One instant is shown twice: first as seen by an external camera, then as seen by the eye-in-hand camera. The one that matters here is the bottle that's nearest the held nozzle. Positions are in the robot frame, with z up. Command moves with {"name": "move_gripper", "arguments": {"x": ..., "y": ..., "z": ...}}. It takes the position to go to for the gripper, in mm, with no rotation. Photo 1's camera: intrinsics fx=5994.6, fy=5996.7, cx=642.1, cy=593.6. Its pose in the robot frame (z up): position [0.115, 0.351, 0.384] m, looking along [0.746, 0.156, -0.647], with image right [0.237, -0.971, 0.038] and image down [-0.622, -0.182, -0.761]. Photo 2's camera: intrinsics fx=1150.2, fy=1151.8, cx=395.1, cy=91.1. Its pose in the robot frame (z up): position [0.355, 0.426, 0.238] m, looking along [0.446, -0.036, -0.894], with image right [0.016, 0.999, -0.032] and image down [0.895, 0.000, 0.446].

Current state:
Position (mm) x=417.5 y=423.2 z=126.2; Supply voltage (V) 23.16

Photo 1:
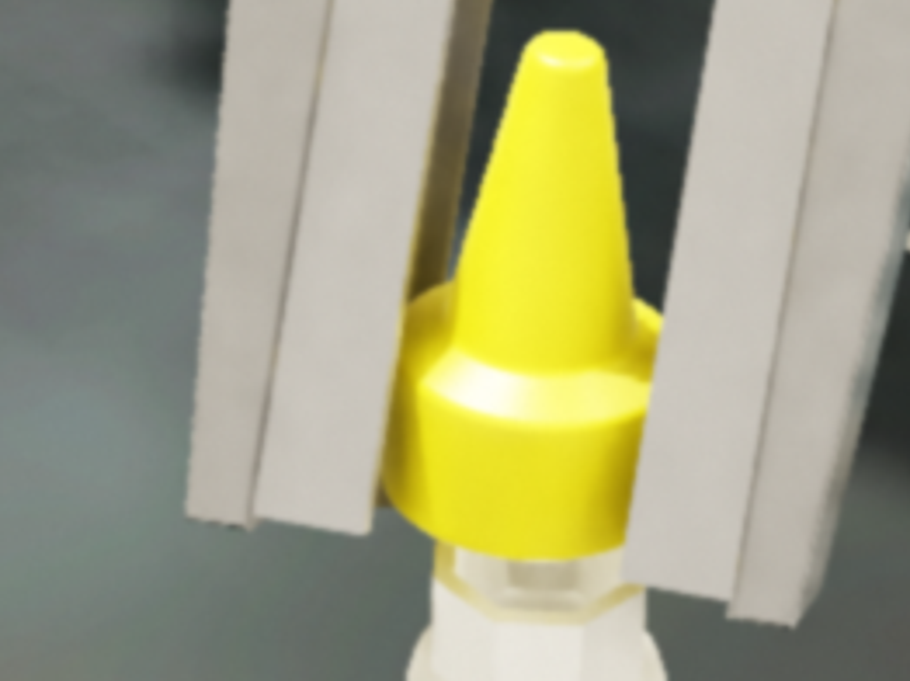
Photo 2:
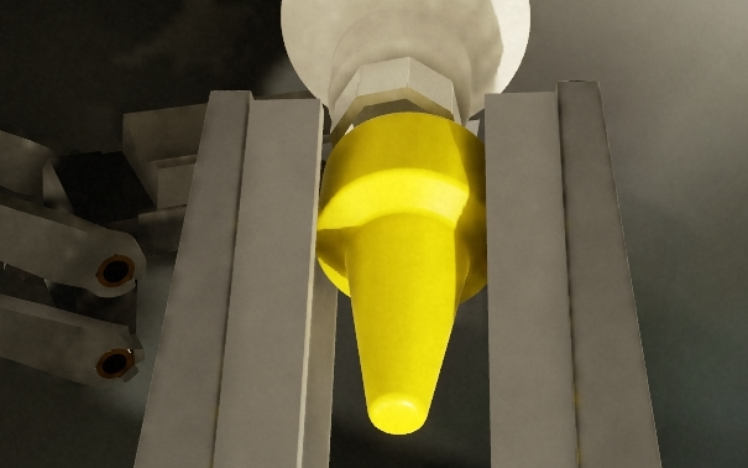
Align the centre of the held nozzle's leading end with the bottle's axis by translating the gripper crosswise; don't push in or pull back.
{"name": "move_gripper", "arguments": {"x": 415.1, "y": 421.3, "z": 126.2}}

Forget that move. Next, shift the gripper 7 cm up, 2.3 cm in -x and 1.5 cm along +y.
{"name": "move_gripper", "arguments": {"x": 394.5, "y": 438.2, "z": 196.2}}

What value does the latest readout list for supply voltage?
23.16 V
